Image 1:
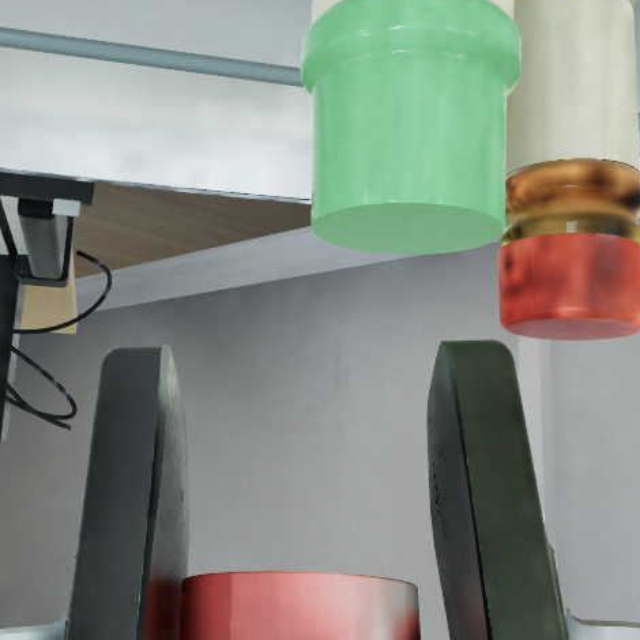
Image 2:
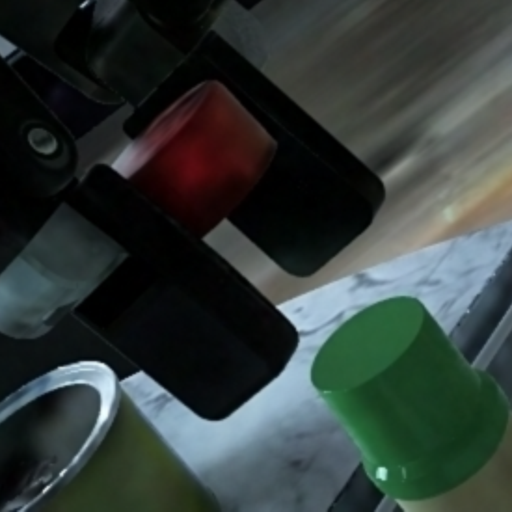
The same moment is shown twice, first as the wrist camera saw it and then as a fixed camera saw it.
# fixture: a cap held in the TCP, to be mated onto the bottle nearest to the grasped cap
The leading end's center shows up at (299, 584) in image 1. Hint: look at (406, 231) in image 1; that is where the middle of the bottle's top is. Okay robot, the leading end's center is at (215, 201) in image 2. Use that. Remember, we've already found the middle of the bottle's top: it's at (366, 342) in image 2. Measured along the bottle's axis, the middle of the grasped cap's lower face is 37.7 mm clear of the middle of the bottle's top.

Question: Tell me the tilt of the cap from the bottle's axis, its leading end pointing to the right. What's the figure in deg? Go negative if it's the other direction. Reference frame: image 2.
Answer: 7

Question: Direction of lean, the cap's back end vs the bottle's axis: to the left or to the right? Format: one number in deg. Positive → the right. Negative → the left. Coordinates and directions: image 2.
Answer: -7

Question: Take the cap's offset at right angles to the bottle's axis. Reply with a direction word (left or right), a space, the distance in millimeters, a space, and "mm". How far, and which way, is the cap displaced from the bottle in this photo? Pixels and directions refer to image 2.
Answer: left 5.1 mm

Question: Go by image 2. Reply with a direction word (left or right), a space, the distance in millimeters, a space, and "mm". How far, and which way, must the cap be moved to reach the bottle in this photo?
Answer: right 5.1 mm

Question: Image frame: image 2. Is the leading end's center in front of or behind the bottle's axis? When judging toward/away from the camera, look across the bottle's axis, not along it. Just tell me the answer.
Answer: in front

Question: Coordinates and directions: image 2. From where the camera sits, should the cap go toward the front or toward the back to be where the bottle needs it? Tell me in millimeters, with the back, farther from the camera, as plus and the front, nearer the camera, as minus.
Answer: +9.5 mm

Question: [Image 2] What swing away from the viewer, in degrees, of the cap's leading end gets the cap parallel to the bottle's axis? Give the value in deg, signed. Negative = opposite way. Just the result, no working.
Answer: 9

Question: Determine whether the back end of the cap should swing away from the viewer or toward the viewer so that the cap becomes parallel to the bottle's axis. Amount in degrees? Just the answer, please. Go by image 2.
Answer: toward, 9°

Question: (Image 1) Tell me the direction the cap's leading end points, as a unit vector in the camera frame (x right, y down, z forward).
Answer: [0.03, -0.90, 0.43]

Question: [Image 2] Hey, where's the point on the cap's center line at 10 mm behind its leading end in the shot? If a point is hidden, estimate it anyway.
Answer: (166, 152)

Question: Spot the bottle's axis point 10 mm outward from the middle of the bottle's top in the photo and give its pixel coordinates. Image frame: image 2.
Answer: (331, 296)

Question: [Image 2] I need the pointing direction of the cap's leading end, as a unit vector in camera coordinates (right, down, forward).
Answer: [0.68, 0.69, 0.25]

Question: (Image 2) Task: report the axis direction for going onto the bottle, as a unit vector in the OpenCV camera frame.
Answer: [0.55, 0.74, 0.39]

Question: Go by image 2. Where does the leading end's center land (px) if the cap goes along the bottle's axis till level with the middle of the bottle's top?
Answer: (357, 386)

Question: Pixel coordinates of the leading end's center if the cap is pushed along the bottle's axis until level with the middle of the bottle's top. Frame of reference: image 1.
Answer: (311, 234)

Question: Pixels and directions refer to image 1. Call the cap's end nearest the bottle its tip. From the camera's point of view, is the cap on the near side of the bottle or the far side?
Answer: The far side.
